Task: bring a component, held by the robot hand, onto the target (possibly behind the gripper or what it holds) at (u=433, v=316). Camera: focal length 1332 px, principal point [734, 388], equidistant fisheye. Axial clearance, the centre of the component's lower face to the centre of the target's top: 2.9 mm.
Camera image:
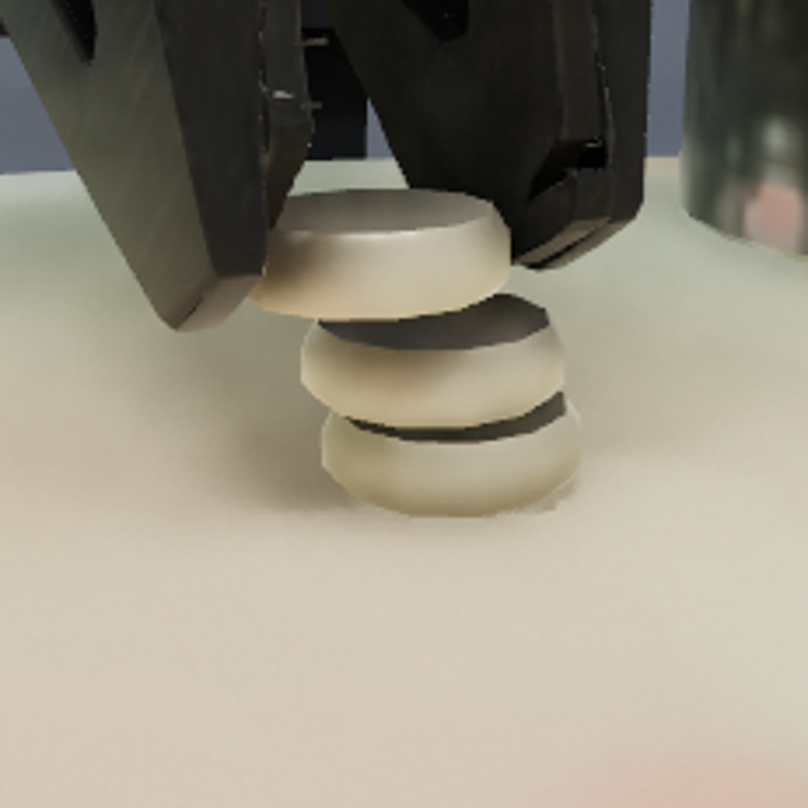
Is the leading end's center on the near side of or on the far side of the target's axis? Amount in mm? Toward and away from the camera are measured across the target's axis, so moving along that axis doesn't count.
Near side, 3.9 mm

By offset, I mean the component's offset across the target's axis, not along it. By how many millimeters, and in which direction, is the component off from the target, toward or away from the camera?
3.9 mm toward the camera

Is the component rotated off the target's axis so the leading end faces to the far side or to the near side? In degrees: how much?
Near side, 1 deg

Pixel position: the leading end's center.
[370, 286]

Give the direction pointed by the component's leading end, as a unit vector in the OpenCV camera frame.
[-0.05, 0.95, 0.30]

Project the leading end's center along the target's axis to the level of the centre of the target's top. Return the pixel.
[371, 335]

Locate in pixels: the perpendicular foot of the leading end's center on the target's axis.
[433, 269]

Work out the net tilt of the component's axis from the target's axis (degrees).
1 deg
